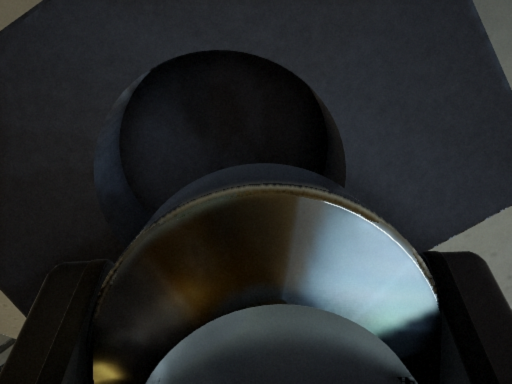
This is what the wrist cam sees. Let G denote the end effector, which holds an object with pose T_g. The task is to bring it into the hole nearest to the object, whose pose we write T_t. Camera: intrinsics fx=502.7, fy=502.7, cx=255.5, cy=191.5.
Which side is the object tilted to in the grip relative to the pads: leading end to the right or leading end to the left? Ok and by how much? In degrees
2° left
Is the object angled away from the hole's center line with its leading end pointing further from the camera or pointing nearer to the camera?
further
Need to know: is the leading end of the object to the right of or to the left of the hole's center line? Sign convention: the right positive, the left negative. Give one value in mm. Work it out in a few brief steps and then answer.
Leading end at (262, 295), hole at (220, 179)
Gap along the axis ≈ 11.5 mm
Pushed straight in, it lands at (259, 256)
Its miss has a component of 38.1 px to the right
Scale that way ≈ 6.62 px/mm
Offset = 38.1 / 6.62 = 5.8 mm
Answer: 5.8
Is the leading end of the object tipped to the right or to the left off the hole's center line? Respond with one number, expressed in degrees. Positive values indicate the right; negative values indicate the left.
0
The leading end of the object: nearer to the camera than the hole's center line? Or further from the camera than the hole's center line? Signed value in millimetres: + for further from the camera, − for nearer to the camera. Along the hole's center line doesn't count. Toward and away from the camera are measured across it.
12.6
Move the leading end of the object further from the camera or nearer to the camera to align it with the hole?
nearer
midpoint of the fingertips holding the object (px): (266, 305)
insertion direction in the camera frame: [-0.03, -0.34, 0.94]
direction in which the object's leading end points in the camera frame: [-0.04, -0.16, 0.99]
